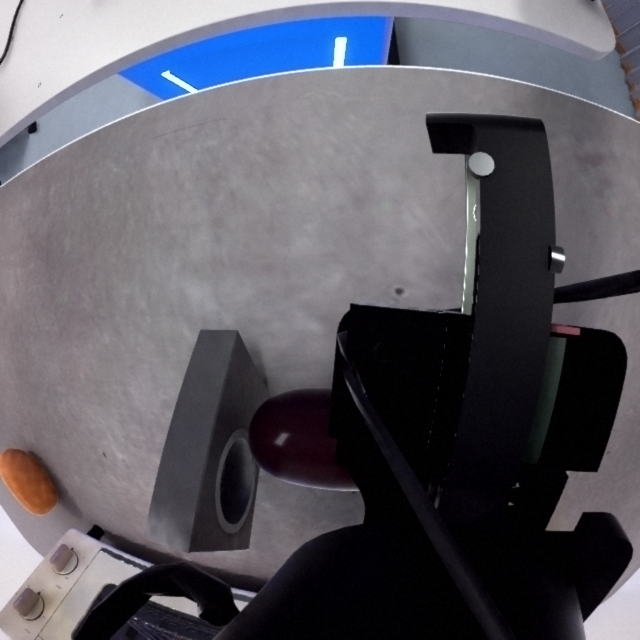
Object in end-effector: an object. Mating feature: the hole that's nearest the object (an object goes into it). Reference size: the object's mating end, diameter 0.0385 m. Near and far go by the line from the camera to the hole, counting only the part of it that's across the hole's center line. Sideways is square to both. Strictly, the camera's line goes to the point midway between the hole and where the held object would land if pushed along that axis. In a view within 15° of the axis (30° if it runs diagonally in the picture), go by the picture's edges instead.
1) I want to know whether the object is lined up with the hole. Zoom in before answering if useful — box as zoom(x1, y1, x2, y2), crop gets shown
zoom(100, 290, 400, 590)
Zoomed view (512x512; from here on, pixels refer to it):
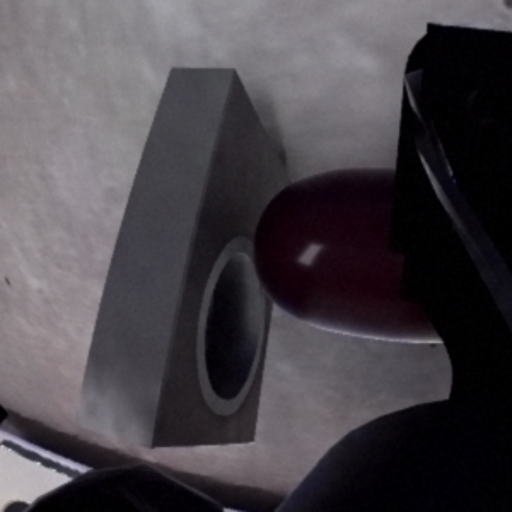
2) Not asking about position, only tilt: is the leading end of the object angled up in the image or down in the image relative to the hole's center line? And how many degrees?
up, 4°
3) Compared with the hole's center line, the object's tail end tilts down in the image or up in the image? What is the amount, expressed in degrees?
down, 4°
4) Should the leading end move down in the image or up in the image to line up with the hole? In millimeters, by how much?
down, 24 mm
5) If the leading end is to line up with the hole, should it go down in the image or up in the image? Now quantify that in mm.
down, 24 mm
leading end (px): (258, 238)
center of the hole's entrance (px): (236, 327)
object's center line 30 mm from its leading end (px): (374, 256)
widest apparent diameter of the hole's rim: 149 px
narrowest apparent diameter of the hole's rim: 54 px
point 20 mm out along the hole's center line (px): (313, 336)
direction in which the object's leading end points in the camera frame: [-0.99, -0.08, 0.14]
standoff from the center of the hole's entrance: 4 mm
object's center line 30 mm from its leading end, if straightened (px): (375, 247)
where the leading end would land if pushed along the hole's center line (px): (243, 237)
